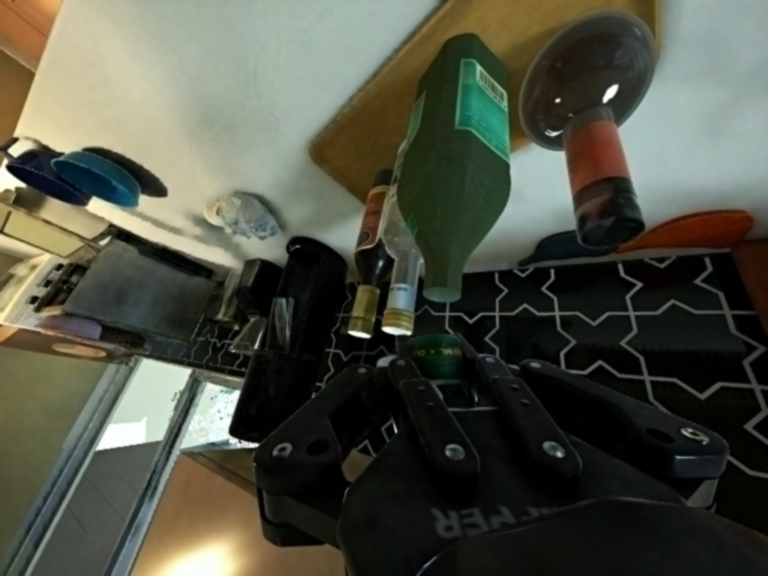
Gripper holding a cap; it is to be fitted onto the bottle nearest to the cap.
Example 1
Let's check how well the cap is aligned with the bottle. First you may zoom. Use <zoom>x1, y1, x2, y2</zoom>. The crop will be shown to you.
<zoom>340, 230, 520, 410</zoom>
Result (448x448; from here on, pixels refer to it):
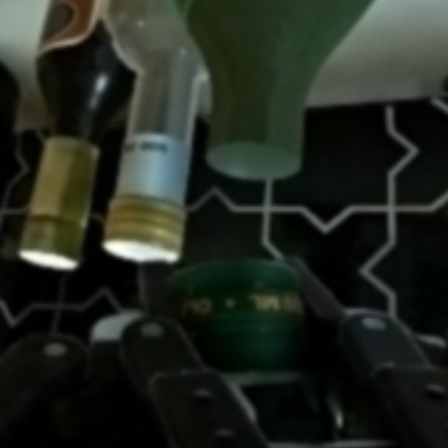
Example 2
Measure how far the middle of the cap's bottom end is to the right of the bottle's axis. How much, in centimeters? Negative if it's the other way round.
-0.3
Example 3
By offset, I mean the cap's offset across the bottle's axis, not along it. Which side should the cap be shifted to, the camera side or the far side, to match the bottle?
The far side, 9 mm.
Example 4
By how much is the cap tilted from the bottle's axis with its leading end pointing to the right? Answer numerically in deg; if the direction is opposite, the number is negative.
-11
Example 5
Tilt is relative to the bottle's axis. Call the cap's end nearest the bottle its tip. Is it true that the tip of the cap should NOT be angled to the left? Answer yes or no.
yes
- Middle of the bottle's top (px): (252, 162)
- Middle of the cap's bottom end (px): (230, 276)
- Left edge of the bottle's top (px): (205, 157)
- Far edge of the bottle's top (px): (250, 179)
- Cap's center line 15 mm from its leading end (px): (237, 341)
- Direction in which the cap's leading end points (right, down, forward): [-0.02, -0.90, 0.43]
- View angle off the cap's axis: 77°
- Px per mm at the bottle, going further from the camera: 1.4
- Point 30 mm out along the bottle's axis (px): (242, 271)
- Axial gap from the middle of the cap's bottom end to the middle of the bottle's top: 3.4 cm
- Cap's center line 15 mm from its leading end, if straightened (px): (224, 340)
